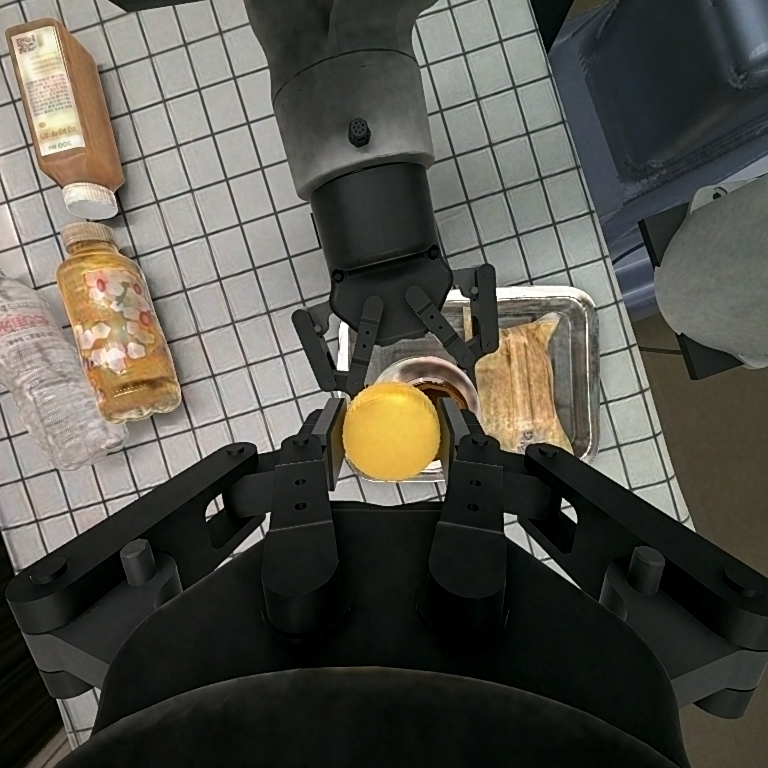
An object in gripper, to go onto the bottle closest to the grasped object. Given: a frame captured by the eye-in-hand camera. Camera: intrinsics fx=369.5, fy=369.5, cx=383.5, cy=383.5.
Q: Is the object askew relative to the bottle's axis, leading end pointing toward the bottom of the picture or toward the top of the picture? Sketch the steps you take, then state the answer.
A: Leading end at (391, 425)
10 mm back along its center line: (391, 436)
If it were straight, that would be at (391, 428)
The difference has a component of 7.7 px toward the bottom of the picture
At about 2.5 px/mm, that's 7.7 / 2.5 = 3.1 mm
Its back end leans asin(3.1 / 10) = 18° that way, so its leading end points toward the top of the picture
=> Up
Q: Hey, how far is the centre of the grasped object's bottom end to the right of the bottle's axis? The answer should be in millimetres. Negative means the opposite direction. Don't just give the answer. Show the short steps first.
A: Leading end at (391, 425), bottle at (430, 423)
Gap along the axis ≈ 6.7 mm
Pushed straight on, it lands at (391, 422)
Its miss has a component of 39.4 px left
Scale that way ≈ 2.27 px/mm
Offset = 39.4 / 2.27 = 17.4 mm
=> -17.4
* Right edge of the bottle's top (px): (469, 423)
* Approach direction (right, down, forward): [0.03, -0.03, 1.00]
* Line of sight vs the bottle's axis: 10°
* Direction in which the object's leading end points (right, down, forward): [0.03, -0.34, 0.94]
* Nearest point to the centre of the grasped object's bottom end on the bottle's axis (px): (432, 425)
